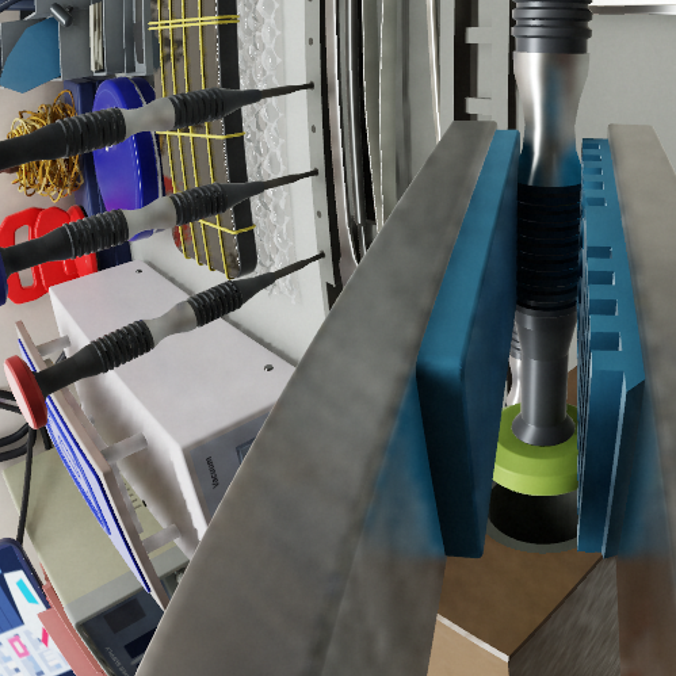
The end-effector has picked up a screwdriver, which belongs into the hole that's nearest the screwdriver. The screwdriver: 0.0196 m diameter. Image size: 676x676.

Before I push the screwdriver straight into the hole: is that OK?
Not yet. Shift the screwdriver 9 mm away from the camera. Then guide it straight in.

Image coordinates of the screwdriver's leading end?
(542, 457)

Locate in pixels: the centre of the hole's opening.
(543, 504)

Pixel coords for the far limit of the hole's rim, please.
(543, 469)

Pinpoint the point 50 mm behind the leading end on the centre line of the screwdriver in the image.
(549, 124)

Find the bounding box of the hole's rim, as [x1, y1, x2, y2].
[485, 469, 600, 544]

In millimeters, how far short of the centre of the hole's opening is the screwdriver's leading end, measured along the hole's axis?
18 mm

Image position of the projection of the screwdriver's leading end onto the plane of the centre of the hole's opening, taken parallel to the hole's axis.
(542, 537)

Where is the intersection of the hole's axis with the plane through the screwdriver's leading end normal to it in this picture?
(543, 425)

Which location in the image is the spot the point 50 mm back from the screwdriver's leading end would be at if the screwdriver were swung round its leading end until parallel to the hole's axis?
(545, 123)
